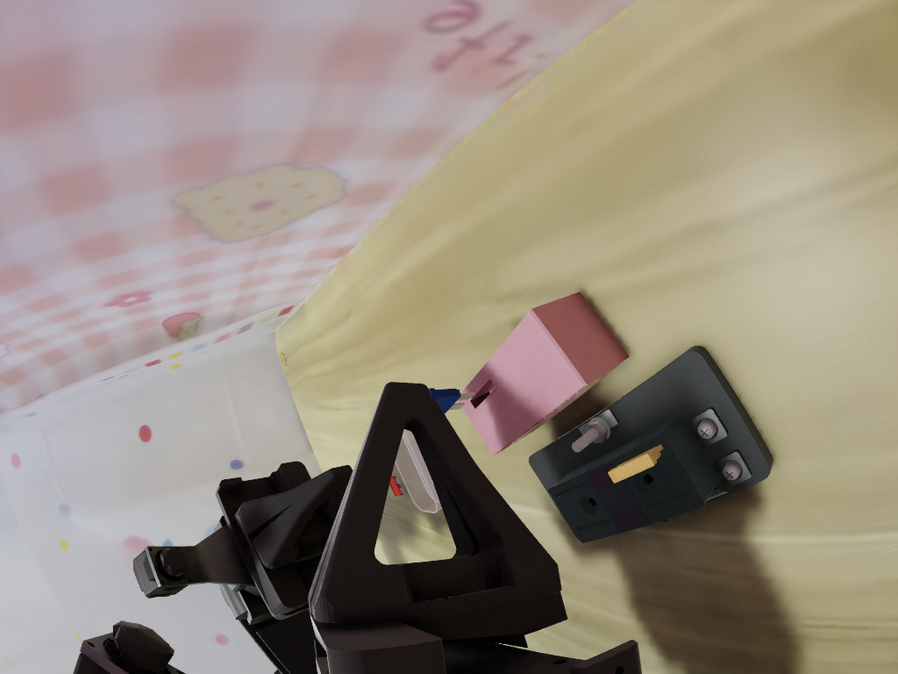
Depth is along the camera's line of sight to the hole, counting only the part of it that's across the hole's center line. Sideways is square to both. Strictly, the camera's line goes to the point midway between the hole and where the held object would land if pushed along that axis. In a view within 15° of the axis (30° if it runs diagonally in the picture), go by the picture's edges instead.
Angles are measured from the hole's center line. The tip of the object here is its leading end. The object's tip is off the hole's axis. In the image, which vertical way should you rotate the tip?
Up
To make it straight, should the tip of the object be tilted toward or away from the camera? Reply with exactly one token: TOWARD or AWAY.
AWAY
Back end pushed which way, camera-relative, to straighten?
Toward the camera.
